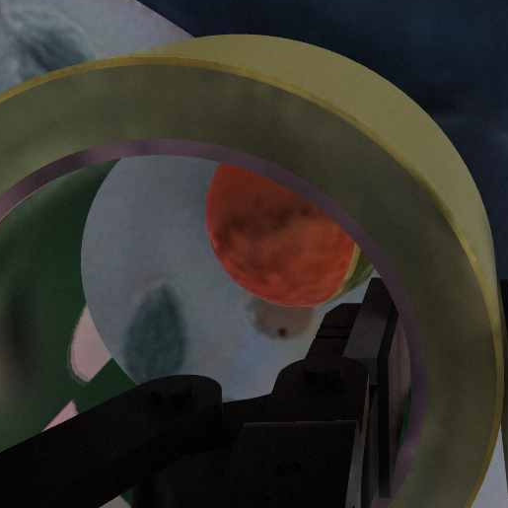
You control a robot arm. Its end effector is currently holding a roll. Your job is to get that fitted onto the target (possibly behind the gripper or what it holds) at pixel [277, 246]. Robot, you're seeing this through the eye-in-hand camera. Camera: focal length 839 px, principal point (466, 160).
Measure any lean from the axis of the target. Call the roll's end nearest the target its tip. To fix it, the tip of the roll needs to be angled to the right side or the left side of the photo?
It needs to be angled to the right side.
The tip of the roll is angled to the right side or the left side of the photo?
It is angled to the left side.
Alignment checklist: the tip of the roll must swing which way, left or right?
right
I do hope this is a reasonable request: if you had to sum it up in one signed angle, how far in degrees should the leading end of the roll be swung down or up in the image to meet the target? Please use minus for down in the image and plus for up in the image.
+3.6°
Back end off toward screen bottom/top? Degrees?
Toward screen top, 3.6°
